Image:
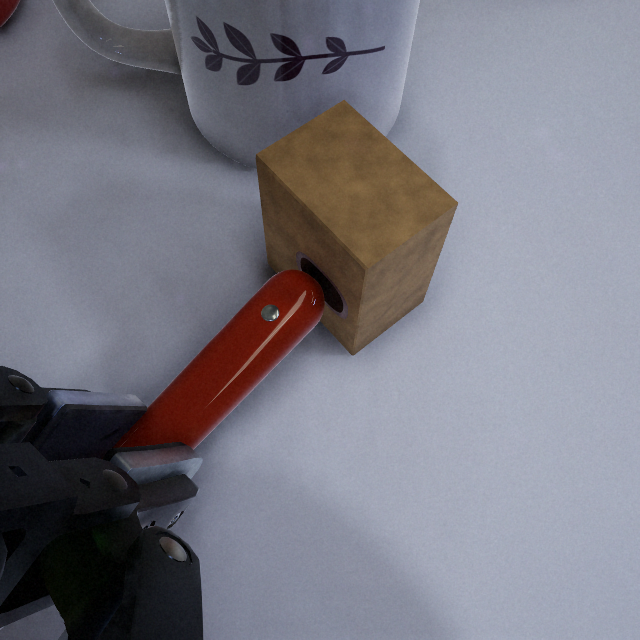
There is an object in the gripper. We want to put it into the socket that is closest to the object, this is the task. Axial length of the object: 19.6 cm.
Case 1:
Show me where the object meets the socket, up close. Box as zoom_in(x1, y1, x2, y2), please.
zoom_in(80, 240, 390, 550)
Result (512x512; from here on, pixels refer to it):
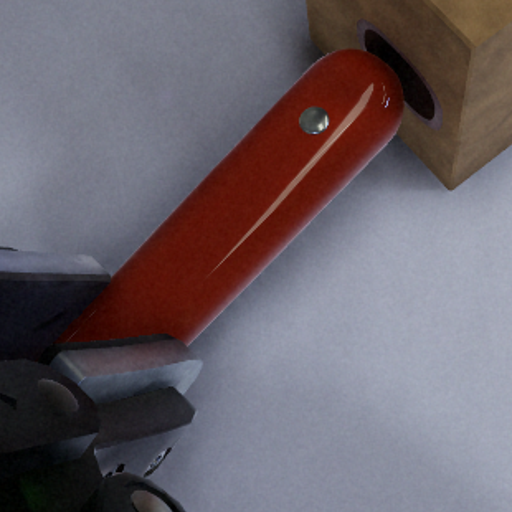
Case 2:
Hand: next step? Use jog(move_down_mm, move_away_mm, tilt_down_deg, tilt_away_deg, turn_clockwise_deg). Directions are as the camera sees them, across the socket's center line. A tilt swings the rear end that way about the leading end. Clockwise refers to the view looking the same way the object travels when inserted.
jog(2.4, 2.1, -10, -1, 0)
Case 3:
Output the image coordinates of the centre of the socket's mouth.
(398, 74)
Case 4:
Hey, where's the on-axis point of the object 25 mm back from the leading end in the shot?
(284, 172)
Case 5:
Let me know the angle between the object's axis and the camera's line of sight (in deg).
73
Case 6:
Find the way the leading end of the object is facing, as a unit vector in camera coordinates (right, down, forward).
[0.66, -0.71, 0.26]
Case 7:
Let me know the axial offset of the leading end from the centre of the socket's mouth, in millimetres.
1.7
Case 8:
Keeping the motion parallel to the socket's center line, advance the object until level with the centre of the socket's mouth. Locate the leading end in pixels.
(393, 61)
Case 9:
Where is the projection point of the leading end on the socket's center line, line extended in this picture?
(391, 80)
